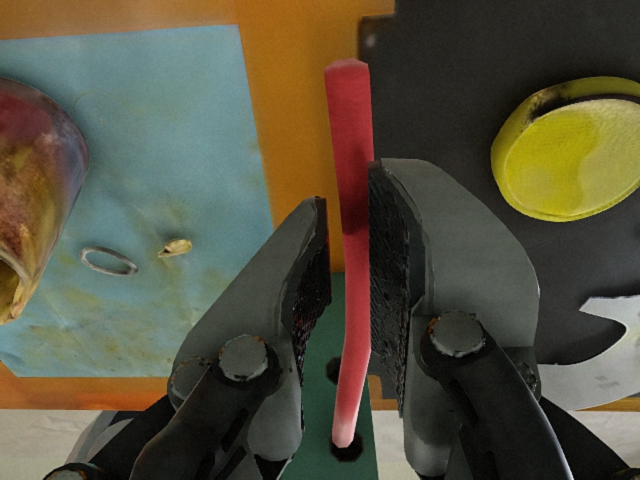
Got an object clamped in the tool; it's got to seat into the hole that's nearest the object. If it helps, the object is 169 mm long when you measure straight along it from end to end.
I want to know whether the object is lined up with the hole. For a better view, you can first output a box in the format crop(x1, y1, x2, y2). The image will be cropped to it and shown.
crop(300, 370, 400, 470)
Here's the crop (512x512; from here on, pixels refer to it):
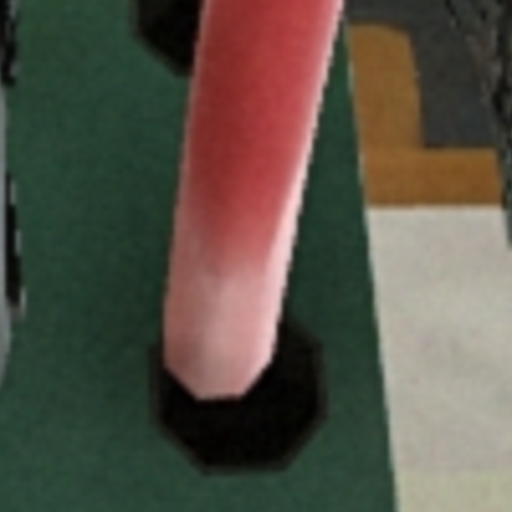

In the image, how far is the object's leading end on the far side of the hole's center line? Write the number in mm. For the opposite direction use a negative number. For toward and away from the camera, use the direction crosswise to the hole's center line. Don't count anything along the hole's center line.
0
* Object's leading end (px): (216, 342)
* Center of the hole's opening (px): (237, 383)
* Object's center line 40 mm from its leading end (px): (217, 111)
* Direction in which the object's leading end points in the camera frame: [0.03, 0.67, 0.74]
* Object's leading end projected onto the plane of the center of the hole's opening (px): (218, 380)
